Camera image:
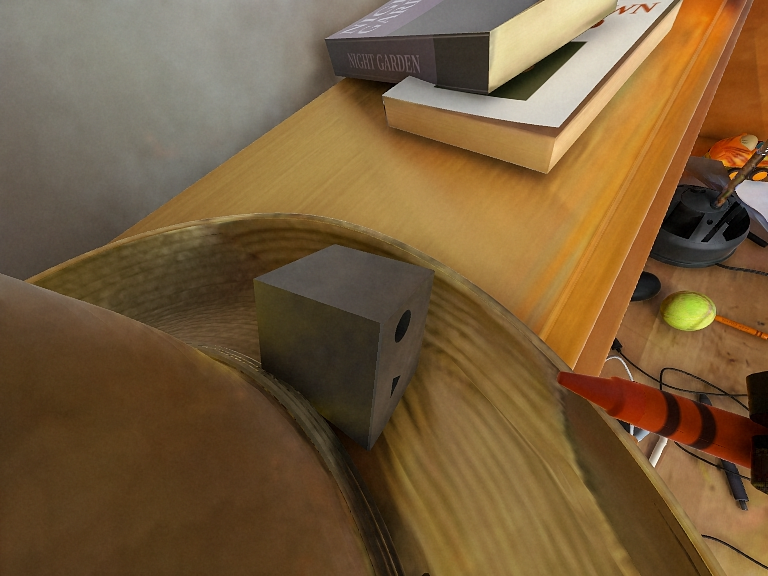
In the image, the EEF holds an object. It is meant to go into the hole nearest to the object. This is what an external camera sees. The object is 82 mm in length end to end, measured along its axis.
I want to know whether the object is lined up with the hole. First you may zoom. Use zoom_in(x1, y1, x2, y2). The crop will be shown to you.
zoom_in(250, 116, 710, 576)
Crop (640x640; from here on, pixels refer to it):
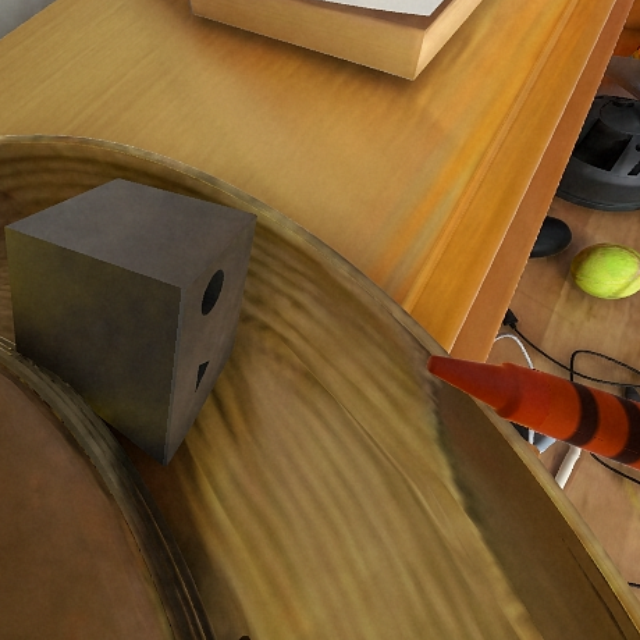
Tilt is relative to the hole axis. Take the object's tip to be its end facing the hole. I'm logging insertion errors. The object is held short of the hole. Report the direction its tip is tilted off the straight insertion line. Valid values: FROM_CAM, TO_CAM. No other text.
FROM_CAM
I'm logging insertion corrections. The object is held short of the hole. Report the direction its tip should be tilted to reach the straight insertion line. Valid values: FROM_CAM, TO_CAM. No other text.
TO_CAM
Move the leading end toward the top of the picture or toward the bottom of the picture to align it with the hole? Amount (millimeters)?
0 mm
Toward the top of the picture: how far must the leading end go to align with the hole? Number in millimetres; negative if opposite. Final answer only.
0
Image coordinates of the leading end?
[427, 362]
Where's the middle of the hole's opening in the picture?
[213, 292]
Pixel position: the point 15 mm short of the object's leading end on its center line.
[552, 405]
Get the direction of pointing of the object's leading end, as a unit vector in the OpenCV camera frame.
[-0.86, -0.26, 0.45]
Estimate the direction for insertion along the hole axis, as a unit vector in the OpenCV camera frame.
[-0.89, -0.27, 0.36]
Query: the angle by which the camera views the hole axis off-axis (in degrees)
74
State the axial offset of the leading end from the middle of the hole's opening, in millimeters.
35
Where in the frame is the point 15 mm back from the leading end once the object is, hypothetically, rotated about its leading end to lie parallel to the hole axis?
[548, 403]
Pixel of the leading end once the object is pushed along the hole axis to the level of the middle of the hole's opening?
[212, 289]
